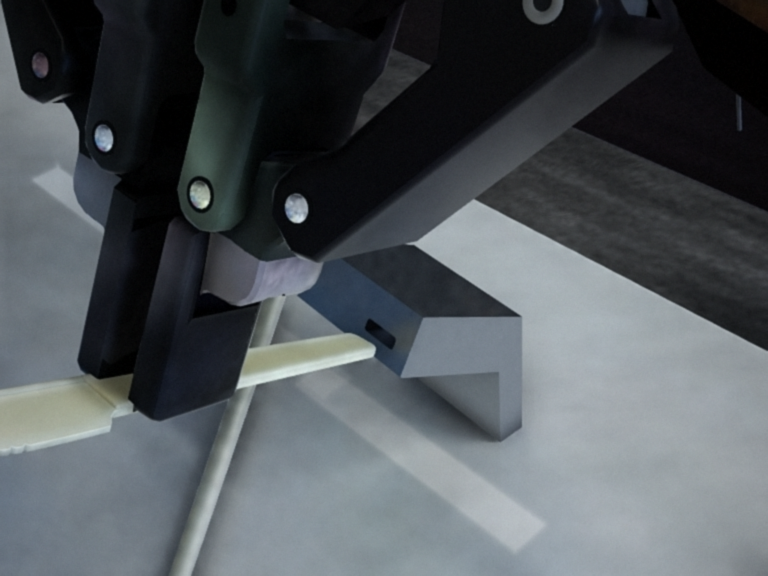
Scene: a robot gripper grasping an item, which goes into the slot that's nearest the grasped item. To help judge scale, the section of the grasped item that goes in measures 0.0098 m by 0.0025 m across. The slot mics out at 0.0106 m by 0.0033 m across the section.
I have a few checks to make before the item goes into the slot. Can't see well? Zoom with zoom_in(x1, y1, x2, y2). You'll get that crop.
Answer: zoom_in(220, 240, 450, 470)
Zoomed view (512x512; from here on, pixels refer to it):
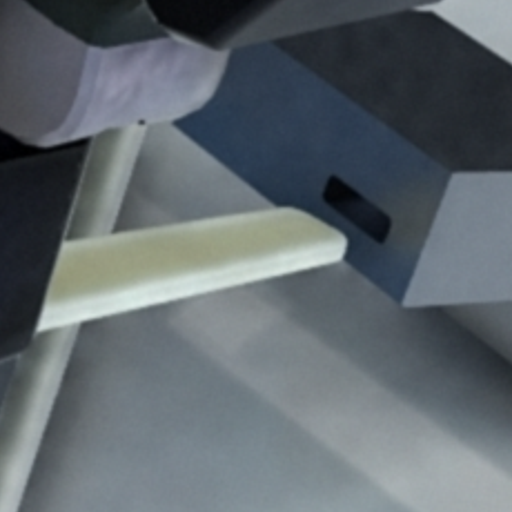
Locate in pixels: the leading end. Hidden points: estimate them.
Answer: (321, 231)
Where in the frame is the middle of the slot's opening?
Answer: (356, 209)
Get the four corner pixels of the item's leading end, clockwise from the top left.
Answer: (294, 203), (356, 239), (349, 260), (287, 224)
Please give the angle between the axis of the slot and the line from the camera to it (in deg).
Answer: 45°
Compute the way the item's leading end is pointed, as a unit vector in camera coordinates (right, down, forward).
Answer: [0.55, -0.07, 0.83]
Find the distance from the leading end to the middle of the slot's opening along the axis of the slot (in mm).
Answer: 4.1 mm
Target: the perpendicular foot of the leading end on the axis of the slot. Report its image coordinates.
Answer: (329, 209)
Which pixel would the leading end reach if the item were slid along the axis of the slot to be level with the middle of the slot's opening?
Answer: (349, 230)
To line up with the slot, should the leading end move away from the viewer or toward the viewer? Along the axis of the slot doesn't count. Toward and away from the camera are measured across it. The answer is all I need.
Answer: toward
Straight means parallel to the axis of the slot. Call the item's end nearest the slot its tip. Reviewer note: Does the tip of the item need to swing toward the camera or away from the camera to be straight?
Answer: The tip needs to swing 11° toward the camera.
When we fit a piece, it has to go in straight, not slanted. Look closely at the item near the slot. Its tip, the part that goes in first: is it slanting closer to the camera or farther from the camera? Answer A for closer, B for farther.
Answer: B
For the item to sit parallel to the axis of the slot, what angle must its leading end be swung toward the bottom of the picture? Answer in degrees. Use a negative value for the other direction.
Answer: 5
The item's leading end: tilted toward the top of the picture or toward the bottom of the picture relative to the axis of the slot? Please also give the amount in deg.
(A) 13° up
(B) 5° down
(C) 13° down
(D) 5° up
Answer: D
